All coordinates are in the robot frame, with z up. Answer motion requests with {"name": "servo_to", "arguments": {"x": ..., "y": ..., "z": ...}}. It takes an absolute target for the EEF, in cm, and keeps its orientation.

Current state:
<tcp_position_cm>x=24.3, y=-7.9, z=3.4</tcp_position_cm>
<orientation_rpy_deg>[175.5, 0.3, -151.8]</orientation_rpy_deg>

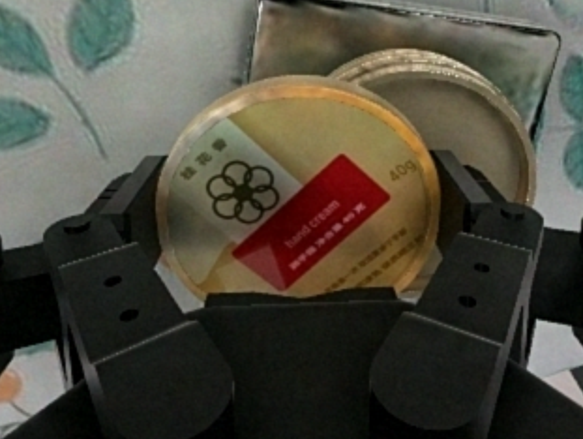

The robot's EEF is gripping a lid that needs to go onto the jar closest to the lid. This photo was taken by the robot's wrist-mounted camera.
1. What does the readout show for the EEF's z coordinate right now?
3.4 cm

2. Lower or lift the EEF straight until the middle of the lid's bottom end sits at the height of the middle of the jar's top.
{"name": "servo_to", "arguments": {"x": 24.3, "y": -7.9, "z": 3.1}}
